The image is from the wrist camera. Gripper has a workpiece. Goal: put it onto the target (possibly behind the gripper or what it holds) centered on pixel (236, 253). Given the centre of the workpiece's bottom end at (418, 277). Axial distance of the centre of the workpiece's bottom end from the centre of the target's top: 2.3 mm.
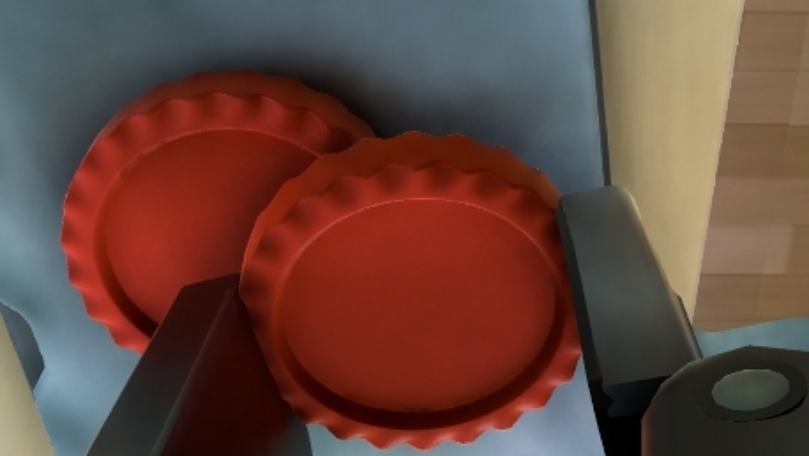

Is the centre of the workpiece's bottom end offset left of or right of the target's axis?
right
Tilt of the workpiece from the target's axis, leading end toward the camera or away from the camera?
toward
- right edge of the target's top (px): (408, 270)
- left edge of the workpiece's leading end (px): (243, 263)
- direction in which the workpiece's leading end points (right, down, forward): [-0.09, -0.50, 0.86]
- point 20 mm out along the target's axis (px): (201, 390)
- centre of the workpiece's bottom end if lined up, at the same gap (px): (233, 266)
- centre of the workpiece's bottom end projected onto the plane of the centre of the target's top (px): (418, 264)
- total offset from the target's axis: 16.9 mm
